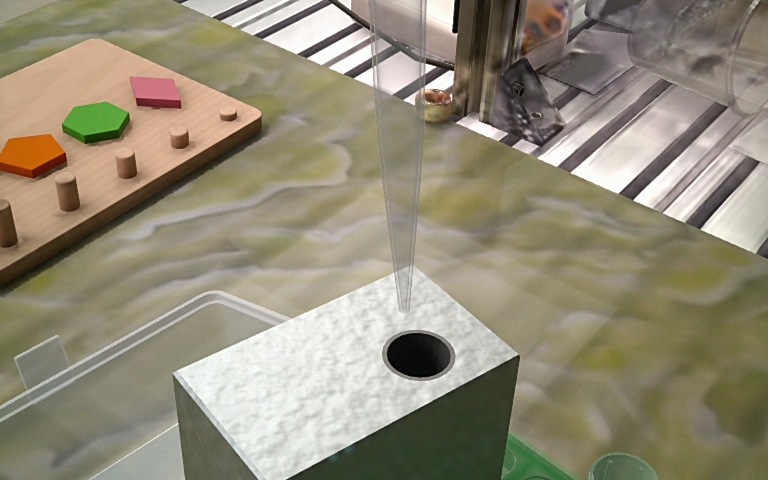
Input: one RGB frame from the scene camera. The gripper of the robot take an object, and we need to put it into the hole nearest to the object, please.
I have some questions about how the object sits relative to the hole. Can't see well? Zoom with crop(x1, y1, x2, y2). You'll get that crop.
crop(270, 160, 580, 470)
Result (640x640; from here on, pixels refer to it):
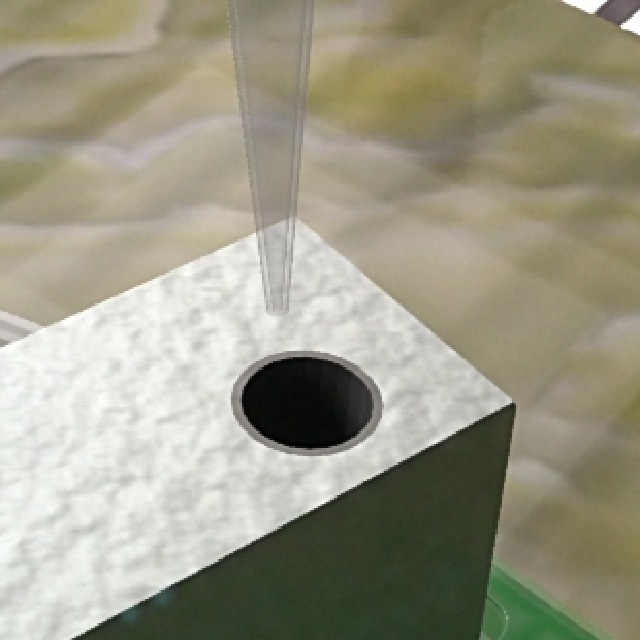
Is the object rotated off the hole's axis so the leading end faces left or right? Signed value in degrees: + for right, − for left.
4
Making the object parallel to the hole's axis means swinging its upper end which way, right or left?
right
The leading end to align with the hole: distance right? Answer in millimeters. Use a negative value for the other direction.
3
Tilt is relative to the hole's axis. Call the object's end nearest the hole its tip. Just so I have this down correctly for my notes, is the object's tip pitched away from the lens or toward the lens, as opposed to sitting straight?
Toward
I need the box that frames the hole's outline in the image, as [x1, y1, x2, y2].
[240, 356, 373, 449]
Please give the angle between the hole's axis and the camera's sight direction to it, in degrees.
46 degrees
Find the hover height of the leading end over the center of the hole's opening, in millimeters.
10 mm
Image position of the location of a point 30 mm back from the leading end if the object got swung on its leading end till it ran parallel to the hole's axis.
(294, 47)
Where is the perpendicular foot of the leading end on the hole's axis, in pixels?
(312, 327)
